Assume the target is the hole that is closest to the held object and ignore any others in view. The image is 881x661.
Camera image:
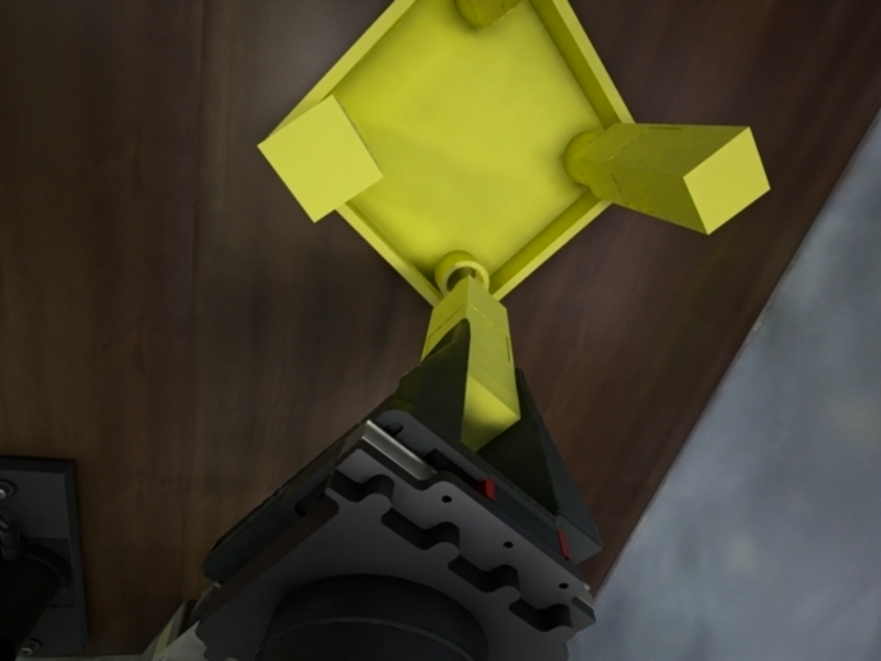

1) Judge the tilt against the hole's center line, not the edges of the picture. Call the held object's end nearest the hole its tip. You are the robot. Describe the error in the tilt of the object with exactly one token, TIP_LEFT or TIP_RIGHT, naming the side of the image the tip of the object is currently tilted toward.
TIP_RIGHT
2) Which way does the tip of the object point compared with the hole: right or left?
Right
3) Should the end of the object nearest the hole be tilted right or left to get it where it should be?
left
